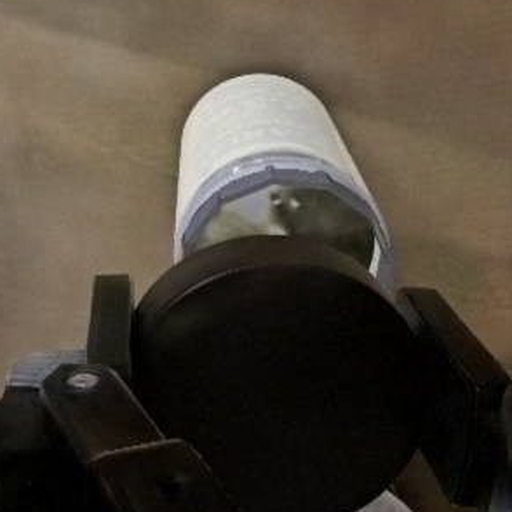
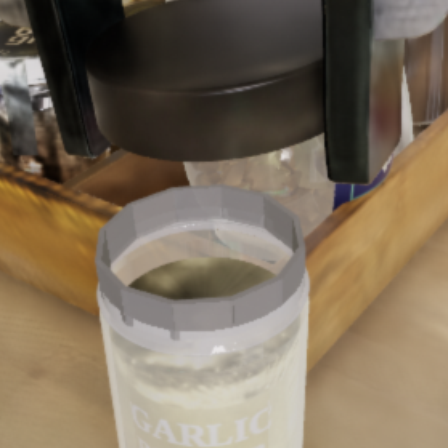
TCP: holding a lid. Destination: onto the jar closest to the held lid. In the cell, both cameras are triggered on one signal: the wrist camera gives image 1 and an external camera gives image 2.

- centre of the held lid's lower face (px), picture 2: (228, 98)
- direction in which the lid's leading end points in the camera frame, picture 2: [0.13, 0.79, 0.60]
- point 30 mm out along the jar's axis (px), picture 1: (305, 347)
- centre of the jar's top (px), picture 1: (286, 280)
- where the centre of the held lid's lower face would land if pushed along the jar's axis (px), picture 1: (251, 291)
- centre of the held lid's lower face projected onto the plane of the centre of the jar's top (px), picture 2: (235, 236)
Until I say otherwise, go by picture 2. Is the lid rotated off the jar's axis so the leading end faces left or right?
right
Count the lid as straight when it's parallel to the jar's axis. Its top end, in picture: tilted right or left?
left
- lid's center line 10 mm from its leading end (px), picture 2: (222, 48)
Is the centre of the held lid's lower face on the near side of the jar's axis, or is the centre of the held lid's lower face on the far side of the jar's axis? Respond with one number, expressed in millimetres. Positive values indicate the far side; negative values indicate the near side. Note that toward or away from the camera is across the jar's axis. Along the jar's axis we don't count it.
-0.5
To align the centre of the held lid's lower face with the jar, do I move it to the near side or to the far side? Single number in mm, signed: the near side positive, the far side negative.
-0.5
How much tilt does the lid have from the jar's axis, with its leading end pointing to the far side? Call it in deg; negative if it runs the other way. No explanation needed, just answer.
-1
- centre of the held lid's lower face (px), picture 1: (264, 366)
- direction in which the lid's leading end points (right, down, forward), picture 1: [0.02, -0.28, 0.96]
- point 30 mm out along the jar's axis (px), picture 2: (188, 111)
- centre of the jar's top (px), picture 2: (199, 237)
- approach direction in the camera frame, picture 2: [0.06, 0.79, 0.62]
